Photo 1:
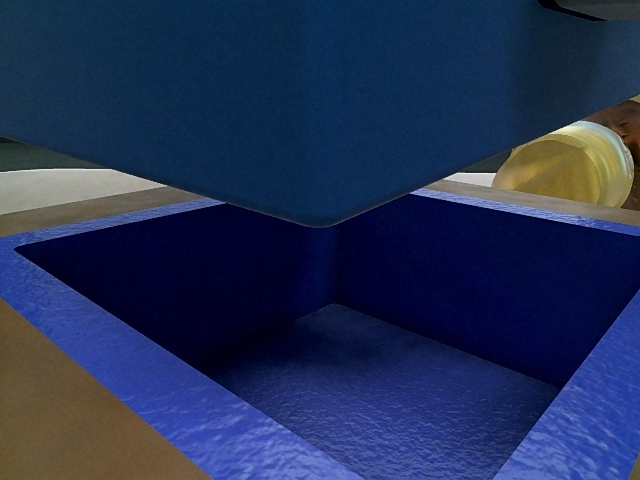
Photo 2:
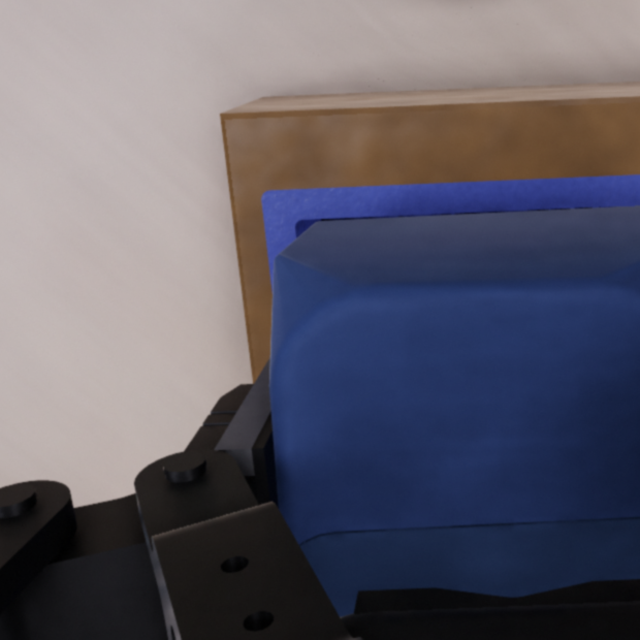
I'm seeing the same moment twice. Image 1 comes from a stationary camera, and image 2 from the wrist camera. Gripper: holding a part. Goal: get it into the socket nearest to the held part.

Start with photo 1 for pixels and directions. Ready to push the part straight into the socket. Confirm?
No. Swing the part's tail end 2° to the right and 4° further from the camera, pivoting on its leading end. Shift the part 7.4 mm to the right and 0.8 mm nearer to the camera. Then slide it straight in.
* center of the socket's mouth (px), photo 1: [356, 245]
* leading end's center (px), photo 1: [305, 108]
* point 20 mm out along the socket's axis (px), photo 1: [362, 98]
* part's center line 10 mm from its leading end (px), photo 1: [302, 25]
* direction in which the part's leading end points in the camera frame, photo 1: [0.03, 0.93, 0.37]
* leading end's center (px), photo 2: [499, 385]
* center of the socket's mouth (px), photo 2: [467, 369]
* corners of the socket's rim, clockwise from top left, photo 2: [294, 220], [623, 205], [621, 502], [324, 516]
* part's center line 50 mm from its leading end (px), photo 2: [509, 514]
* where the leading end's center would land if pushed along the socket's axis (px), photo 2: [495, 349]
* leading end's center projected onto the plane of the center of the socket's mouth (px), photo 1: [304, 242]

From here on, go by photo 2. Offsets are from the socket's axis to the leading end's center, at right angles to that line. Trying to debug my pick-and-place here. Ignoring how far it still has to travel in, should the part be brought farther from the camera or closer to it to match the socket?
Farther

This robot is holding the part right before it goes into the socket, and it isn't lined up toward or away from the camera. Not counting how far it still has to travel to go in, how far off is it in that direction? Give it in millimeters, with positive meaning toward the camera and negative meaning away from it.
+4.1 mm
